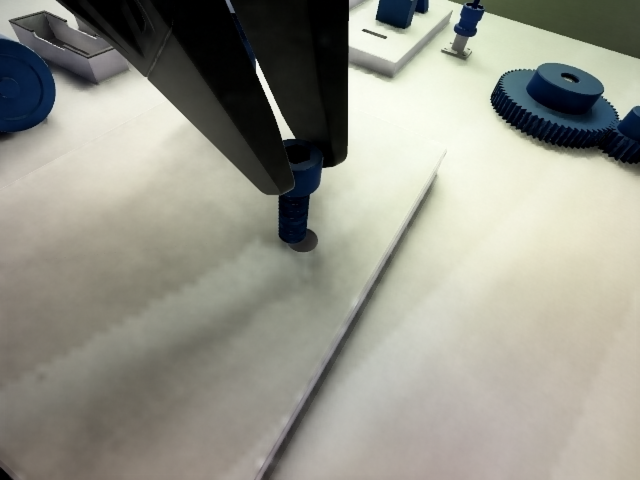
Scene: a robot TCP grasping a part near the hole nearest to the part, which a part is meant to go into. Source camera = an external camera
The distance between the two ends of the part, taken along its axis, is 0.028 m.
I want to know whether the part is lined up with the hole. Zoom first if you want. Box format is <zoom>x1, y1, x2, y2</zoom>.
<zoom>200, 140, 350, 290</zoom>
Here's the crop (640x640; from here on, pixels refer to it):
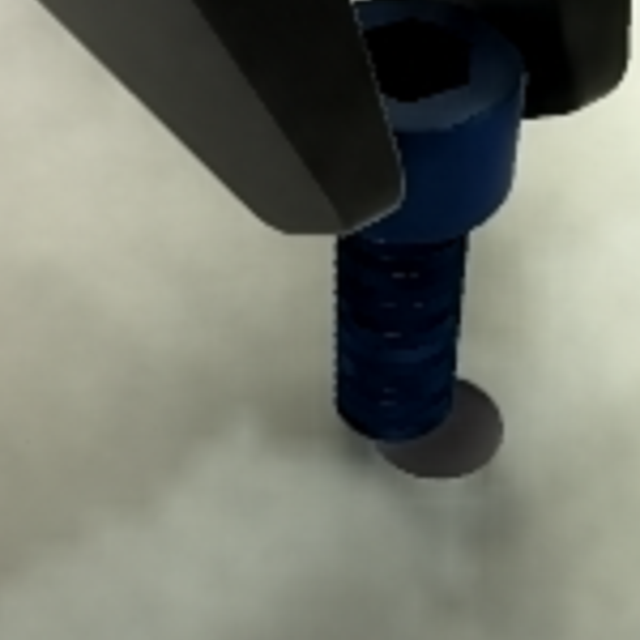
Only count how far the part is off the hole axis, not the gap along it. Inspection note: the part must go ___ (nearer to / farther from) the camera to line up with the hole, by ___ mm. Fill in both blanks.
Nearer to, 1.6 mm
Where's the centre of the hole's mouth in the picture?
[436, 424]
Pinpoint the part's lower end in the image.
[394, 400]
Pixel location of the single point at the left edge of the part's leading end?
[334, 395]
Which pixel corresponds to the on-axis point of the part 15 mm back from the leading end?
[401, 239]
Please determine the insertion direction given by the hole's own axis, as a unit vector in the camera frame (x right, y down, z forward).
[-0.11, 0.62, 0.78]
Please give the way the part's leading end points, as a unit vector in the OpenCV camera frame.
[-0.09, 0.64, 0.76]
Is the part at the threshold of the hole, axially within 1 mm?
Yes
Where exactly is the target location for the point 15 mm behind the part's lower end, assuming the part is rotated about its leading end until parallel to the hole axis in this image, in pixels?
[406, 244]
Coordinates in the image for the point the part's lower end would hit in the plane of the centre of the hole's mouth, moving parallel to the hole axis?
[394, 402]
